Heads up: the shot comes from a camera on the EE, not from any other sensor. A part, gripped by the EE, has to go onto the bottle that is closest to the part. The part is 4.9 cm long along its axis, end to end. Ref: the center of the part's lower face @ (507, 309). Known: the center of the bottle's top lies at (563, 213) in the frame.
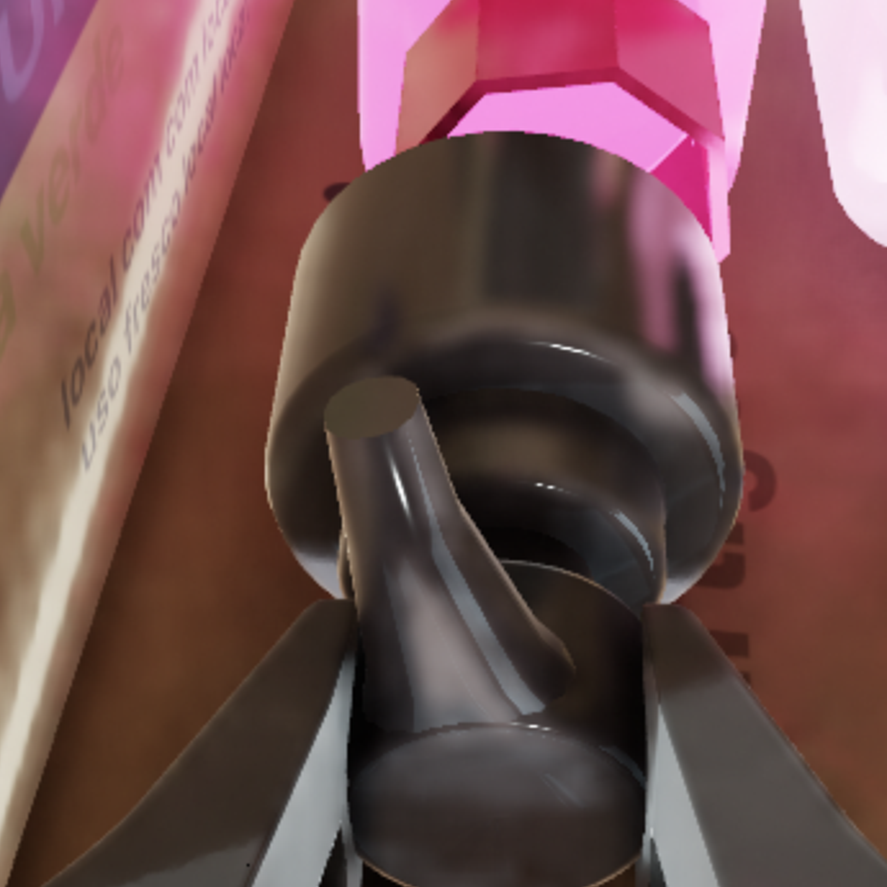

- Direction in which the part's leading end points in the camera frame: [0.02, -0.66, 0.75]
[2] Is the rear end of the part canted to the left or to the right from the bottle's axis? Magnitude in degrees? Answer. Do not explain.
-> 0°
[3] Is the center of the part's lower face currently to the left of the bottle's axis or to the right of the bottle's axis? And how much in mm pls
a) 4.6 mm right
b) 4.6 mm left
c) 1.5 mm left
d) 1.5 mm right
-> b
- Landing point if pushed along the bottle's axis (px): (509, 246)
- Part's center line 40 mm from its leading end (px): (499, 700)
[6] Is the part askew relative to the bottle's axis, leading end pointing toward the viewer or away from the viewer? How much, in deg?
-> 0°
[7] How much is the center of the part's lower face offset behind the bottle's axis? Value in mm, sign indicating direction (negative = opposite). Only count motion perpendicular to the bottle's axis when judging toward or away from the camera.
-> 3.5
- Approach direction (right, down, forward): [0.02, -0.66, 0.75]
